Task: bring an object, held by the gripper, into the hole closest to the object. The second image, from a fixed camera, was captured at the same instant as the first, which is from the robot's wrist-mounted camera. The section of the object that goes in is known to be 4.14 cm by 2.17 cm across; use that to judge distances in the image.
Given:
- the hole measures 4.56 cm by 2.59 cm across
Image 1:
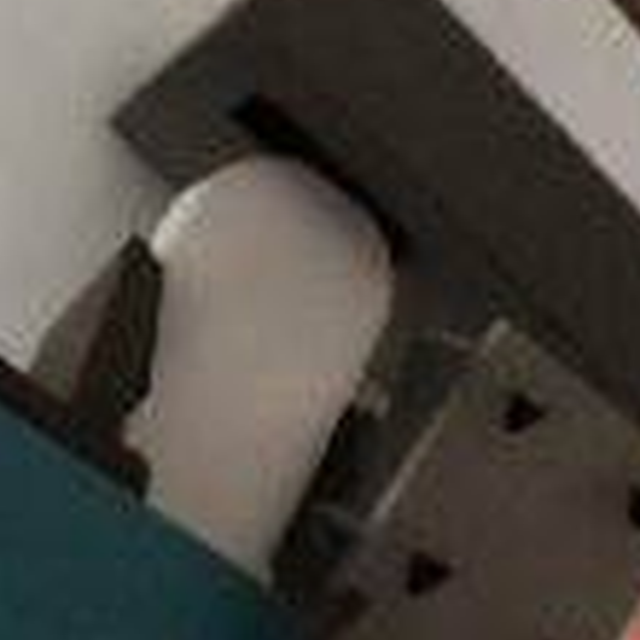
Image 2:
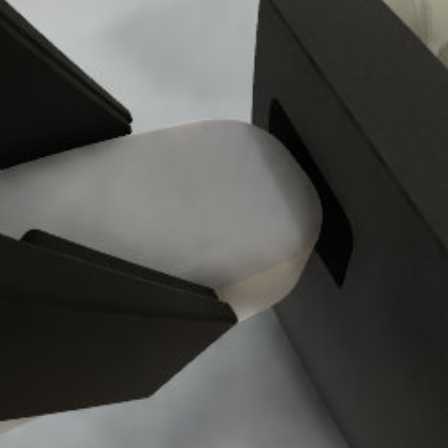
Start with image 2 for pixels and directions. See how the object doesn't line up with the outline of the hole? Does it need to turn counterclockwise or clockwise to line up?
counterclockwise
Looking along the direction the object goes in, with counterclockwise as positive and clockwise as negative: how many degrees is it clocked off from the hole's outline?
-2°
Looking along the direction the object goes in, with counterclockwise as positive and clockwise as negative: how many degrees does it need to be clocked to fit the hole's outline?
2°
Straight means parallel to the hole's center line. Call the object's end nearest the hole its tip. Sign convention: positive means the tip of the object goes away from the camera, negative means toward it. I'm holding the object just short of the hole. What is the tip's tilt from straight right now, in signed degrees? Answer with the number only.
15
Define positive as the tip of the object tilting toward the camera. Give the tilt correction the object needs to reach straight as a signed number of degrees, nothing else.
15
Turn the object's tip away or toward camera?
toward
